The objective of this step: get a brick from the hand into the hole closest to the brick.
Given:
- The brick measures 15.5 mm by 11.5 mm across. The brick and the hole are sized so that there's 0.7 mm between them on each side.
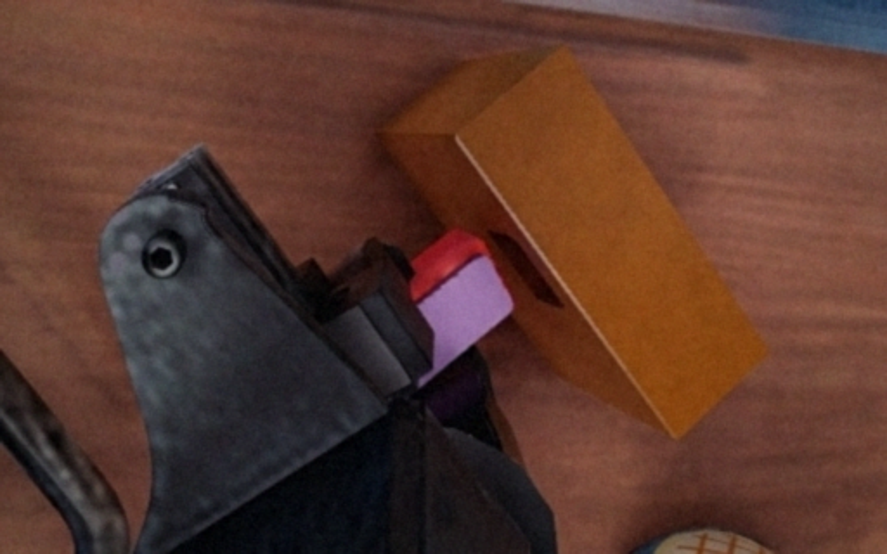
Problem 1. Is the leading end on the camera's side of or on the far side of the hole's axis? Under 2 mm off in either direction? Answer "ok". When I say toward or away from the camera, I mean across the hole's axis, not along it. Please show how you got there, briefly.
Leading end at (489, 267), hole at (526, 269)
Gap along the axis ≈ 3.6 mm
Pushed straight in, it lands at (504, 254)
Its miss has a component of 6.5 px away from the camera
Scale that way ≈ 1.25 px/mm
Offset = 6.5 / 1.25 = 5.2 mm
=> Far side
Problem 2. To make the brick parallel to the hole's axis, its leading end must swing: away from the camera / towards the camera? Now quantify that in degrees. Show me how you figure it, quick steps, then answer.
Leading end at (489, 267)
10 mm back along its center line: (447, 301)
If it were straight, that would be at (448, 303)
The difference has a component of 0.7 px towards the camera
At about 0.84 px/mm, that's 0.7 / 0.84 = 0.8 mm
Its tail end leans asin(0.8 / 10) = 5° that way, so its leading end points away from the camera
=> Towards, 5°
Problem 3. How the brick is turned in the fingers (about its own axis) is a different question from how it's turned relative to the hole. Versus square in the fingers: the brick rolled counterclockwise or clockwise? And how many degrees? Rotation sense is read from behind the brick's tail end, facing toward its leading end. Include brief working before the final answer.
Across its leading end, its midline runs from (471, 234) to (506, 299)
Square in the fingers, that would run from (466, 233) to (511, 301)
So it's rolled about 14° clockwise
=> Clockwise, 14°
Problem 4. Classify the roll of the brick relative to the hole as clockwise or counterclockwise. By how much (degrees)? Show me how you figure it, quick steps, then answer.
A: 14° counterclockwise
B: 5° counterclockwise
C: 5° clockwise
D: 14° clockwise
Across its leading end, its midline runs from (471, 234) to (506, 299)
Matched to the hole, that would run from (466, 233) to (511, 301)
So it's rolled about 14° clockwise
=> D
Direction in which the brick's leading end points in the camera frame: [0.76, -0.61, 0.24]
